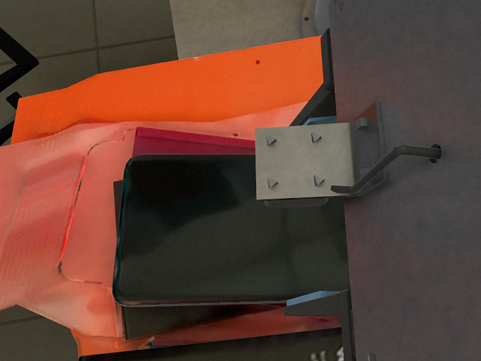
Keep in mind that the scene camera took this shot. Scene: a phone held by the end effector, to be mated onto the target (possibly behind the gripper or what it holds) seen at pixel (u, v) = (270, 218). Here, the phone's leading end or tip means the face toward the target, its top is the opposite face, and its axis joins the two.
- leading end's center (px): [267, 225]
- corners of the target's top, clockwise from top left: [138, 125], [428, 159], [426, 328], [100, 281]
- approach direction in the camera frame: [0.03, 0.37, 0.93]
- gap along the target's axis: 14.5 mm
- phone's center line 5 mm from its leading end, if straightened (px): [267, 222]
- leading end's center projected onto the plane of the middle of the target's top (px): [266, 233]
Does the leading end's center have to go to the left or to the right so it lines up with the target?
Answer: right
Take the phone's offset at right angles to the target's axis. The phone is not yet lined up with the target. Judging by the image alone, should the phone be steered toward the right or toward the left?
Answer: Toward the right
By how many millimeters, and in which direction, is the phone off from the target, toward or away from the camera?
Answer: 8.9 mm toward the camera
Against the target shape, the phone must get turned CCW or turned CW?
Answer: CW
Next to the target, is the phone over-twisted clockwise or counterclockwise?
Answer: counterclockwise
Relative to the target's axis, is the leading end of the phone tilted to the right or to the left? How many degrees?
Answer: right, 3°
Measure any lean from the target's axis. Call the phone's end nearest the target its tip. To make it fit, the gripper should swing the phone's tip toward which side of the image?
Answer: Left
